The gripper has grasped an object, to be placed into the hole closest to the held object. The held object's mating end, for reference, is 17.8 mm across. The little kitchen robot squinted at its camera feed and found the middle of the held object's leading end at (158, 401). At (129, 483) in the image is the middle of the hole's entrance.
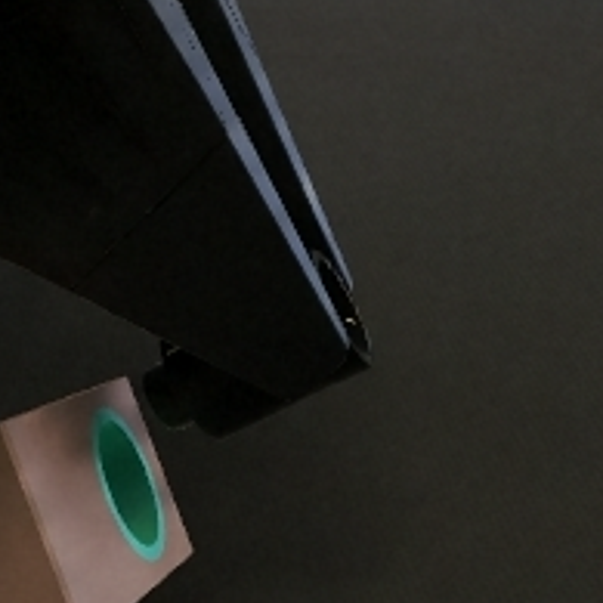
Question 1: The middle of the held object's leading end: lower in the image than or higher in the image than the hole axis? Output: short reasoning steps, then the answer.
Leading end at (158, 401), hole at (129, 483)
Gap along the axis ≈ 6.7 mm
Pushed straight in, it lands at (115, 417)
Its miss has a component of 66.0 px up in the image
Scale that way ≈ 7.19 px/mm
Offset = 66.0 / 7.19 = 9.2 mm
Final answer: Higher
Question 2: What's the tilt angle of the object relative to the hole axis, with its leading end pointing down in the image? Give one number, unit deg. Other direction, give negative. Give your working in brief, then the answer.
Leading end at (158, 401)
20 mm back along its center line: (283, 338)
If it were straight, that would be at (290, 352)
The difference has a component of 15.5 px up in the image
At about 7.32 px/mm, that's 15.5 / 7.32 = 2.1 mm
Its tail end leans asin(2.1 / 20) = 6° that way, so its leading end points down in the image
Final answer: 6
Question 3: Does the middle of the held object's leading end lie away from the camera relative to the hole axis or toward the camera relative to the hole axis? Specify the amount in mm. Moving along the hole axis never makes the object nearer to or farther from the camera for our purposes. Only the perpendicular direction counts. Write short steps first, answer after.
Leading end at (158, 401), hole at (129, 483)
Gap along the axis ≈ 6.7 mm
Pushed straight in, it lands at (115, 417)
Its miss has a component of 9.6 px away from the camera
Scale that way ≈ 2.21 px/mm
Offset = 9.6 / 2.21 = 4.3 mm
Final answer: Away, 4.3 mm
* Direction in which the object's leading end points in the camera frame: [-0.86, 0.44, 0.26]
